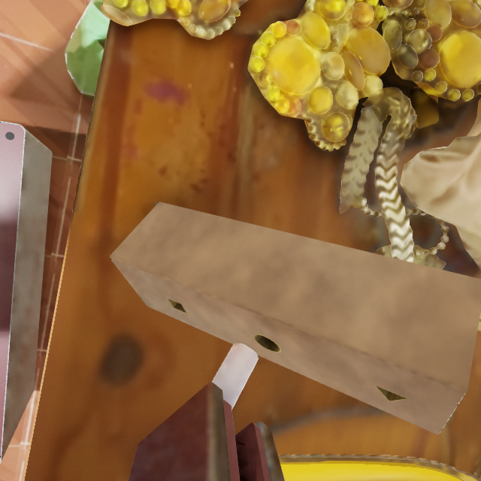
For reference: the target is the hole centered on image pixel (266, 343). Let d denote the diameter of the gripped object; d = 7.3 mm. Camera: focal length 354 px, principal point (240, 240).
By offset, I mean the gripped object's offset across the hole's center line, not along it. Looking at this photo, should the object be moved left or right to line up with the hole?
It should be moved right.
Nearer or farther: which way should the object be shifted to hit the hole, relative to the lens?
Farther
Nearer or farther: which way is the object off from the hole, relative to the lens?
Nearer
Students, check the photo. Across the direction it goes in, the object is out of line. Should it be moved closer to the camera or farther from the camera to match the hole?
Farther
